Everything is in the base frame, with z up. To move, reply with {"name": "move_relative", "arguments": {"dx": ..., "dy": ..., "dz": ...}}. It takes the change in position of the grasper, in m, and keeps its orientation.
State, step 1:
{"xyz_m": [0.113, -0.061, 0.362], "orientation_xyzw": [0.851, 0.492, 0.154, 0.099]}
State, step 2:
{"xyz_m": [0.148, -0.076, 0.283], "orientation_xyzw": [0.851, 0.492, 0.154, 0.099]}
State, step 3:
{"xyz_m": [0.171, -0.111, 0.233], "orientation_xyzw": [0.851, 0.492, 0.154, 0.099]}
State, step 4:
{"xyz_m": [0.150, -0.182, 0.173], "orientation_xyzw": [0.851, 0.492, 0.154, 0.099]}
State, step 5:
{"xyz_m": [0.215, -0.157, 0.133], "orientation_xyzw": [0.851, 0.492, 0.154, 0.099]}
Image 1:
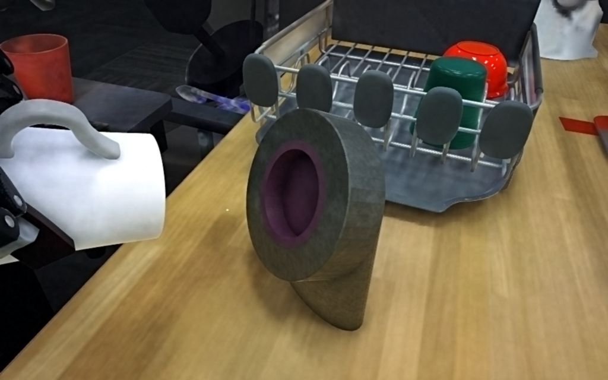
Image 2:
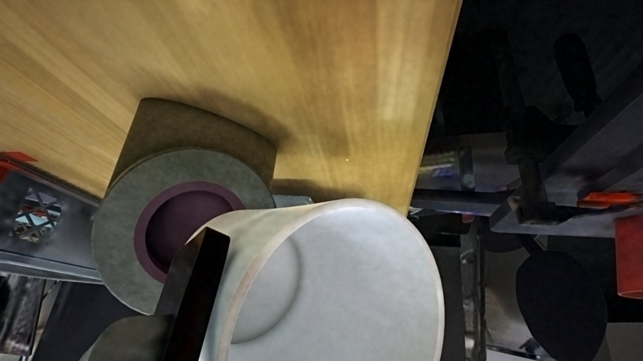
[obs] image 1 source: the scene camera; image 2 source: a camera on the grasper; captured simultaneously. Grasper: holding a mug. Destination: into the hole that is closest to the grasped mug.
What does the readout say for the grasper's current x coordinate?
0.215 m
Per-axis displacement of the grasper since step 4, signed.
[0.065, 0.025, -0.040]
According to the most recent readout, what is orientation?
[0.851, 0.492, 0.154, 0.099]
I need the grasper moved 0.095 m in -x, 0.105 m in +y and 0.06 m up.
{"name": "move_relative", "arguments": {"dx": -0.095, "dy": 0.105, "dz": 0.060}}
